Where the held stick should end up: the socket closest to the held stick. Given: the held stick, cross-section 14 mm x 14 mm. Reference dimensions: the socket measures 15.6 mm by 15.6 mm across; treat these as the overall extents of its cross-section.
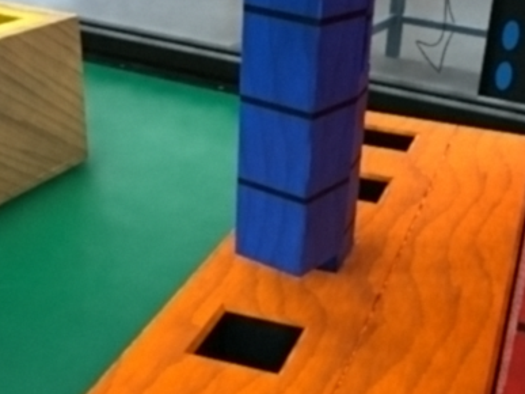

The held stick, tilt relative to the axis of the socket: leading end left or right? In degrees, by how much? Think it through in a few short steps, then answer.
Leading end at (289, 253)
30 mm back along its center line: (300, 85)
If it were straight, that would be at (298, 87)
The difference has a component of 2.3 px right
At about 6.25 px/mm, that's 2.3 / 6.25 = 0.4 mm
Its top leans asin(0.4 / 30) = 1° that way, so its leading end points left
So: 1° left

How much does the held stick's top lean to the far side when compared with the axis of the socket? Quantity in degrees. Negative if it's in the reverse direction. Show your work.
If it were straight, the held stick would be seen about 62° from end-on
It's seen about 64° from end-on
Its top leans 64 - 62 = 2° to the far side, so its leading end points to the near side
So: 2

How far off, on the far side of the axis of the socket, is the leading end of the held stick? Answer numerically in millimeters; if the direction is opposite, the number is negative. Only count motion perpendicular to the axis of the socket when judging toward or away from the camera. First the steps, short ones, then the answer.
Leading end at (289, 253), socket at (250, 336)
Gap along the axis ≈ 12.5 mm
Pushed straight in, it lands at (285, 312)
Its miss has a component of 25.0 px to the far side
Scale that way ≈ 3.06 px/mm
Offset = 25.0 / 3.06 = 8.2 mm
So: 8.2

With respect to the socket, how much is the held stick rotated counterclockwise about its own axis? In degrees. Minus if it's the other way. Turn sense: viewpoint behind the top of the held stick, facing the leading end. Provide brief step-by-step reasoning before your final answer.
Across its leading end, its midline runs from (257, 241) to (322, 265)
Matched to the socket, that would run from (251, 245) to (327, 260)
So it's rolled about 16° clockwise
So: -16

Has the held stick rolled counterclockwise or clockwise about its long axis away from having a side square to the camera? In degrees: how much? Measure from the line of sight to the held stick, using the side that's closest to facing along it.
33° clockwise
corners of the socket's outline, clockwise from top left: (224, 304), (308, 322), (279, 372), (187, 351)
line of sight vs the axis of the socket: 56°
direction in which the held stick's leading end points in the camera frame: [-0.08, 0.89, 0.45]
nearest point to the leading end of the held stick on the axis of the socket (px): (252, 274)
